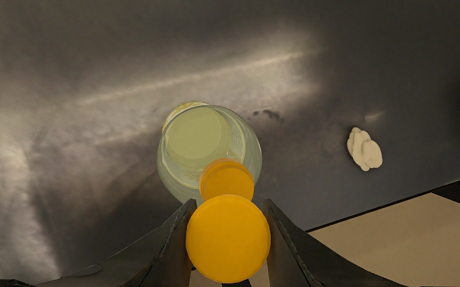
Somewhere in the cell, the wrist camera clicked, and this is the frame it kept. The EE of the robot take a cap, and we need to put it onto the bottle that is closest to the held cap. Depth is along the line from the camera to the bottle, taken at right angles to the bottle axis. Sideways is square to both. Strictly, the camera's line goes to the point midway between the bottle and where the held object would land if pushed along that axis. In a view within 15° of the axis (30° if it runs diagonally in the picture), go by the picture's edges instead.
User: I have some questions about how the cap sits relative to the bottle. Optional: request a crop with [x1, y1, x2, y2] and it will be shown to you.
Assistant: [100, 80, 300, 280]
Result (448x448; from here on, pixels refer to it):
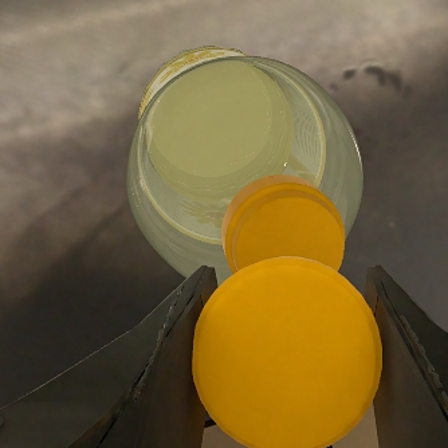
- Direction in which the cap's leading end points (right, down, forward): [0.03, 0.15, 0.99]
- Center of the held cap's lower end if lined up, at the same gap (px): (328, 310)
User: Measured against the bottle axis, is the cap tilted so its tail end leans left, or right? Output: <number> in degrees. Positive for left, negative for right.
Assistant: 3
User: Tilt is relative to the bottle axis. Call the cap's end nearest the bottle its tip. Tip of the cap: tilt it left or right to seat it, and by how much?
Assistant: Left by 3°
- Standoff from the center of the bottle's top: 36.1 mm
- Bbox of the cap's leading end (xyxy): [203, 256, 374, 433]
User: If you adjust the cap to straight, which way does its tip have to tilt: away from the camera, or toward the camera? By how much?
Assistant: Toward the camera, 22 degrees
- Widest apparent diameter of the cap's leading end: 178 px
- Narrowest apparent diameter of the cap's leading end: 171 px
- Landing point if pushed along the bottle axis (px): (260, 276)
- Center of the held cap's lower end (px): (288, 343)
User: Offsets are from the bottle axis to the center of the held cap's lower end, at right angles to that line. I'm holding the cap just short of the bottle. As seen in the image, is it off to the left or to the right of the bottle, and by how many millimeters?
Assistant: To the left, 9.5 mm
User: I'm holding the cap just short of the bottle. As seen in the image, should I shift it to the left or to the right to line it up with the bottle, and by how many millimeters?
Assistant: To the right, 9.5 mm
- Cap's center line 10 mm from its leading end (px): (287, 351)
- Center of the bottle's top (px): (291, 251)
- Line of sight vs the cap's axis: 8°
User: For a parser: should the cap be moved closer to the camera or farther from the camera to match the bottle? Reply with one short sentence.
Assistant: It should be moved closer to the camera.
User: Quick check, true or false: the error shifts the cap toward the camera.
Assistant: False
